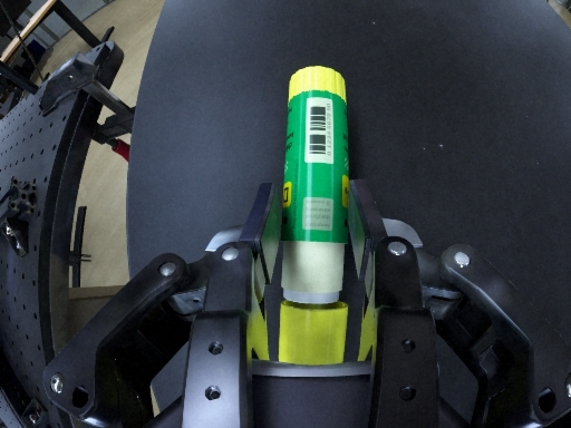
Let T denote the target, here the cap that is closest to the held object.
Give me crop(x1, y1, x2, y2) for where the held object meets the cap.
crop(170, 90, 420, 340)
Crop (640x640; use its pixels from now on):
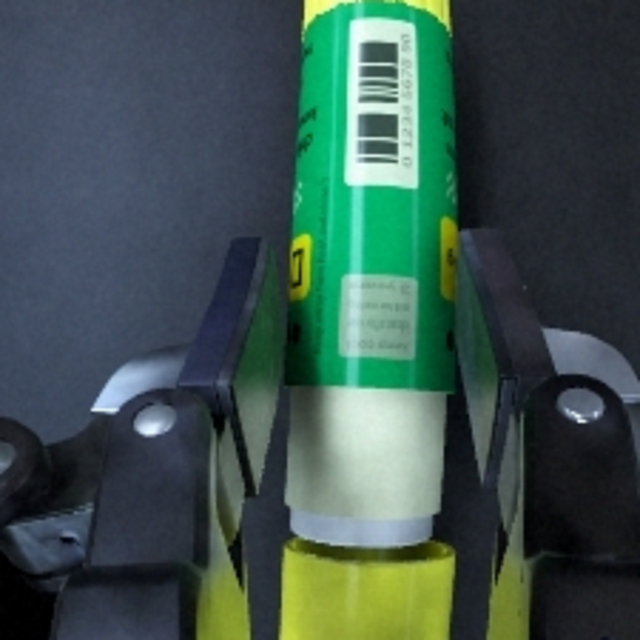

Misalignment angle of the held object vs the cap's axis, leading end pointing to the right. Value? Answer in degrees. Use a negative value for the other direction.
-0.7

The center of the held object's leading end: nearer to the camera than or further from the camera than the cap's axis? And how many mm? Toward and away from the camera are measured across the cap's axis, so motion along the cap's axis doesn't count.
Can't tell exactly from this view: probably between 8.0 mm nearer and 5.0 mm further. A closer look or another angle would help.

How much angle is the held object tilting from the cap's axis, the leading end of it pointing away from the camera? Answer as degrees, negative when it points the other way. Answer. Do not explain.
2.6

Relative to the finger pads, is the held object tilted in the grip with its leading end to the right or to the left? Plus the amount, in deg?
Left, 3.9 deg
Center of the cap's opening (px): (369, 547)
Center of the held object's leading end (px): (360, 533)
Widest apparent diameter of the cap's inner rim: 154 px
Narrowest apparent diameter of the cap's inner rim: 26 px
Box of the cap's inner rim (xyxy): [292, 534, 445, 562]
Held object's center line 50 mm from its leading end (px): (374, 250)
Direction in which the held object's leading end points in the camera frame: [-0.05, 0.99, -0.14]
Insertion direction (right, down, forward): [-0.05, 0.98, -0.19]
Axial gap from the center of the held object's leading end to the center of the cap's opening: 2.8 mm
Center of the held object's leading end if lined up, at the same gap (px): (370, 531)
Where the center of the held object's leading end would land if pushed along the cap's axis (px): (360, 549)
